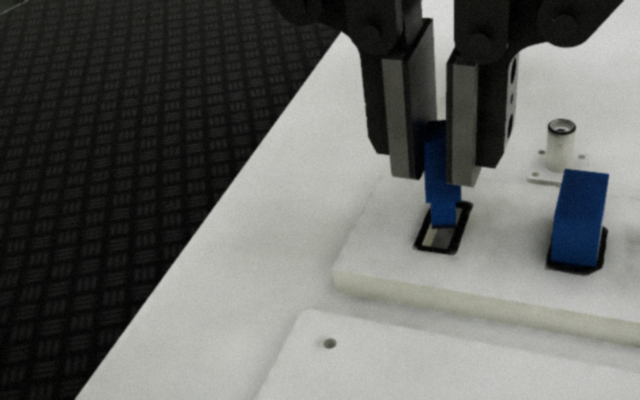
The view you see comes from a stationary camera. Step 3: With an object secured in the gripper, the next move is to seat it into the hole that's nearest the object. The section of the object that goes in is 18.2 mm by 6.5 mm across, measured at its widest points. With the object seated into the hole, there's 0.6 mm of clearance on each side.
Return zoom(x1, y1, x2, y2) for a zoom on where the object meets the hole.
zoom(370, 70, 580, 280)
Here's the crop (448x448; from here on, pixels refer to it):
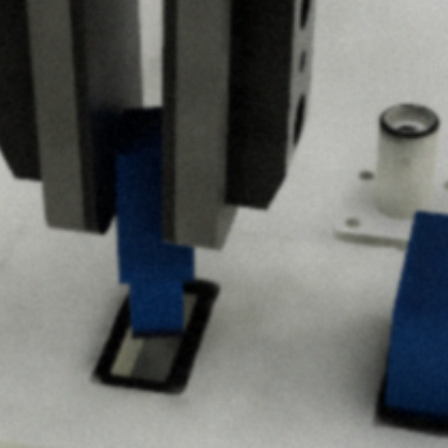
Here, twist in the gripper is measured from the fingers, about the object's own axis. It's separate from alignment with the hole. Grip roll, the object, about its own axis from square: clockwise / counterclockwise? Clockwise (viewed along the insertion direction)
counterclockwise
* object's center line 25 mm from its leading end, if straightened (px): [150, 131]
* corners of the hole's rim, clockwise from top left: [145, 283], [200, 290], [165, 382], [107, 373]
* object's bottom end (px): [154, 292]
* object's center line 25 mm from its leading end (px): [150, 134]
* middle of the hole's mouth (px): [155, 331]
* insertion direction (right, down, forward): [0.10, 0.79, 0.60]
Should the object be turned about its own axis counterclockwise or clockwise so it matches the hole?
clockwise
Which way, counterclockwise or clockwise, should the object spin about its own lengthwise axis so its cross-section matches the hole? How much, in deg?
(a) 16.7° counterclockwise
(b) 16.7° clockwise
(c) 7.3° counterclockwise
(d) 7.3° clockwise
b
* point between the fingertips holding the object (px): [152, 152]
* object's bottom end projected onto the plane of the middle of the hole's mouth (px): [154, 328]
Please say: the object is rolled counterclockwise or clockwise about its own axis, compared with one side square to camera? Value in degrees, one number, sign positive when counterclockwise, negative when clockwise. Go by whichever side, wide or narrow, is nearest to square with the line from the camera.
2.0
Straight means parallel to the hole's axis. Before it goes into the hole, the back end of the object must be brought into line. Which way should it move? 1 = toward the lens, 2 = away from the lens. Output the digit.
2
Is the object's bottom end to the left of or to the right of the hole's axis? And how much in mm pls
0.0 mm
